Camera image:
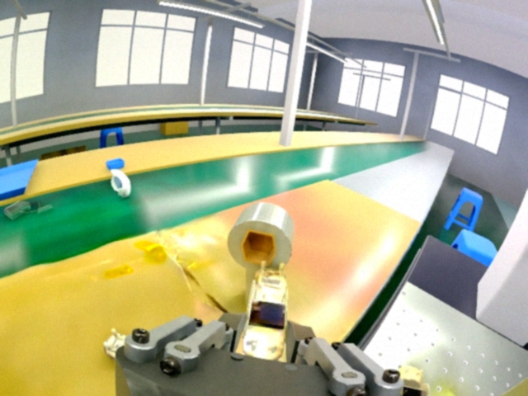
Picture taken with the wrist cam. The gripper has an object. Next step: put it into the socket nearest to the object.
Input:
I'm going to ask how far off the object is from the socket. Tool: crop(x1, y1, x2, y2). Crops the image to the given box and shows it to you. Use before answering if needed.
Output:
crop(160, 166, 390, 396)
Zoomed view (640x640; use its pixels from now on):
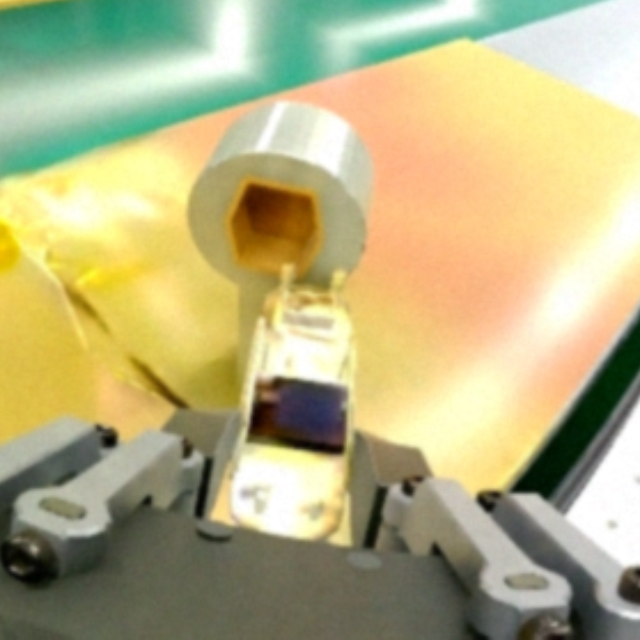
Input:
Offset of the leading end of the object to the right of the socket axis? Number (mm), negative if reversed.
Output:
16.7
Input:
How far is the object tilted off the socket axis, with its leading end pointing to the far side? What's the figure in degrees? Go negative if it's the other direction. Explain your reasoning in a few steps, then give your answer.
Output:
If it were straight, the object would be seen about 42° from end-on
It's seen about 43° from end-on
Its tail end leans 43 - 42 = 1° to the far side, so its leading end points to the near side
=> -1
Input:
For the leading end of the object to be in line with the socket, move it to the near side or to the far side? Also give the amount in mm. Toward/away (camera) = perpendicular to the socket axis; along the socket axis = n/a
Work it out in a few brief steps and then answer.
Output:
Leading end at [309, 287], socket at [274, 230]
Gap along the axis ≈ 5.6 mm
Pushed straight in, it lands at [312, 276]
Its miss has a component of 33.0 px to the far side
Scale that way ≈ 2.29 px/mm
Offset = 33.0 / 2.29 = 14.4 mm
=> near side, 14.4 mm
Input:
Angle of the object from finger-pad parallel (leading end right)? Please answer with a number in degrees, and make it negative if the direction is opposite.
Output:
-3
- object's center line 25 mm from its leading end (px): [304, 342]
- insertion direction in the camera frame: [0.19, -0.40, 0.90]
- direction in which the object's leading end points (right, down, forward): [0.09, -0.44, 0.89]
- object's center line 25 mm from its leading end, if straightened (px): [296, 339]
